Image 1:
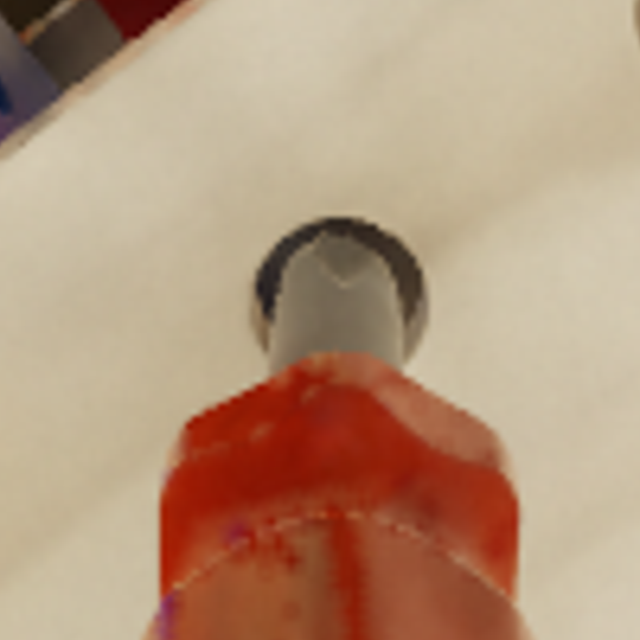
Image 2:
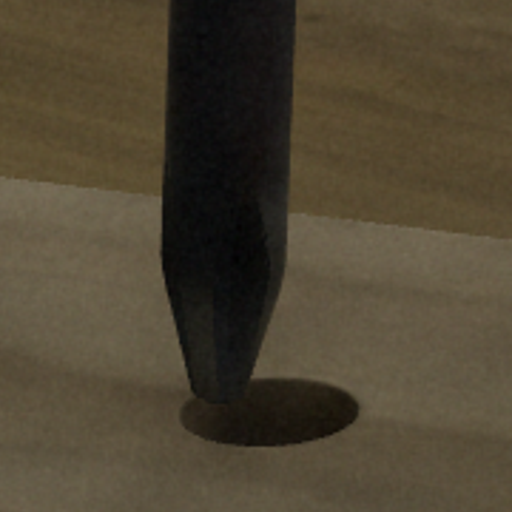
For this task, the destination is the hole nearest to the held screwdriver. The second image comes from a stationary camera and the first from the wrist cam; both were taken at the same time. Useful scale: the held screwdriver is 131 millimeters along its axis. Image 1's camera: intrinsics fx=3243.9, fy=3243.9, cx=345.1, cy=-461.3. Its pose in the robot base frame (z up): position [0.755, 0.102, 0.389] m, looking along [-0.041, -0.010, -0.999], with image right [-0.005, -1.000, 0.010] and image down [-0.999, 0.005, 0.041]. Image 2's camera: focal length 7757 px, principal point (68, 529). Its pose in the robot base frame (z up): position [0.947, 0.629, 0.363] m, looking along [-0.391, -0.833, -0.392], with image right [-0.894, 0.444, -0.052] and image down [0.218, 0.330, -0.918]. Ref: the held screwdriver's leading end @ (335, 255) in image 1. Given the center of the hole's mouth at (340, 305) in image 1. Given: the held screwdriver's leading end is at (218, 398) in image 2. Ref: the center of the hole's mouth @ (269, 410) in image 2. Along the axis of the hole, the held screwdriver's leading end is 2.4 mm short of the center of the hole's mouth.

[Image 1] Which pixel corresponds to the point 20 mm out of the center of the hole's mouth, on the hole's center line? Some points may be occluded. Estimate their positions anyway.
(342, 376)
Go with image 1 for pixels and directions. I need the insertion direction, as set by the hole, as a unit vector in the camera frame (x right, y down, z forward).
[-0.01, -0.04, 1.00]
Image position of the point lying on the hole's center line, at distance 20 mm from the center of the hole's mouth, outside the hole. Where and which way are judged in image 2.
(258, 184)
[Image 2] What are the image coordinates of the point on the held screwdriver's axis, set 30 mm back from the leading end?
(230, 49)
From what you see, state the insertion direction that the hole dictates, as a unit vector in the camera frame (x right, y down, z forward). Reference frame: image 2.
[0.05, 0.92, 0.39]
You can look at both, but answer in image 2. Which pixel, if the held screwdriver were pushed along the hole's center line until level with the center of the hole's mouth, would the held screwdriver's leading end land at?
(219, 424)
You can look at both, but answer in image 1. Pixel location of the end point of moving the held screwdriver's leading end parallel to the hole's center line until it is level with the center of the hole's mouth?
(335, 248)
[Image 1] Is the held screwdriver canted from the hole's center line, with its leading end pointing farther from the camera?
No
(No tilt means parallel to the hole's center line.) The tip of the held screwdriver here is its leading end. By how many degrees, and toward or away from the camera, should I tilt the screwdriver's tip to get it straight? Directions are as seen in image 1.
4.9 degrees, away from the camera.
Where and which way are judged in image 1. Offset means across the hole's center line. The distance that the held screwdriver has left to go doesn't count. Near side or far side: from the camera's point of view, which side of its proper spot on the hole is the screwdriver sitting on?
Near side
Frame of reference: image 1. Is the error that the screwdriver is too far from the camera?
No
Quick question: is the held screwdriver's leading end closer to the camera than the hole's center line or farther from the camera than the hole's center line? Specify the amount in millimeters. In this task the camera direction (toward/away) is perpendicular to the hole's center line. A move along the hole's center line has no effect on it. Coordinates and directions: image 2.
Closer, 2.5 mm
